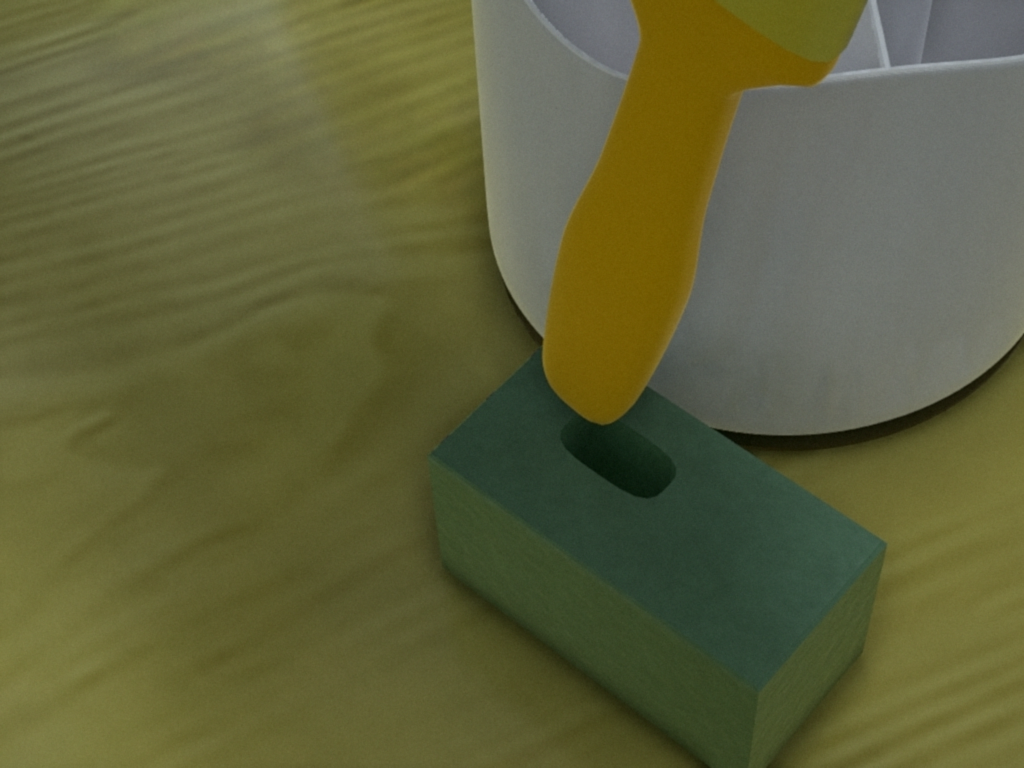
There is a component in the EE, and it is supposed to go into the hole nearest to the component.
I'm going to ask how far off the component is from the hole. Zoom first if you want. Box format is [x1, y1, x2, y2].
[280, 0, 830, 550]
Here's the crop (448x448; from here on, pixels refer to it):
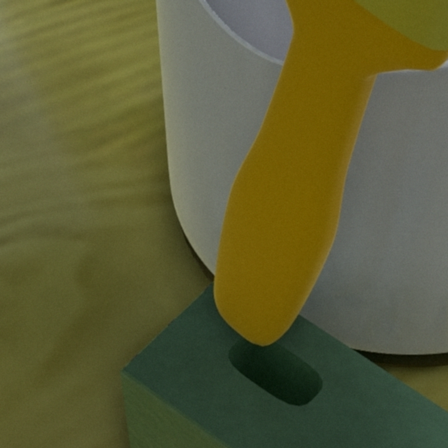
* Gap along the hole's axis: 0.7 cm
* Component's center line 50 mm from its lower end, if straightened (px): (242, 175)

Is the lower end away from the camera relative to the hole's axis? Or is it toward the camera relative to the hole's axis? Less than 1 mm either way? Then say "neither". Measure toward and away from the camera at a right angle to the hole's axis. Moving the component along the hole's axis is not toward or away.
Away

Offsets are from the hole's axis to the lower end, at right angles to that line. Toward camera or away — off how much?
6 mm away from the camera.

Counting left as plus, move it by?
-6 mm

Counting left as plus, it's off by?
6 mm
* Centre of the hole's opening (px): (275, 369)
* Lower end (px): (245, 326)
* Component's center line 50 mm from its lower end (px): (285, 204)
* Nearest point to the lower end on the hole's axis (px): (275, 350)

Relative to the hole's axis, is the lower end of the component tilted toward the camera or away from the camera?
Away

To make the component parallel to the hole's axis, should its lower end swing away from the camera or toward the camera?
Toward
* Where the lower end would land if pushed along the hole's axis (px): (245, 346)
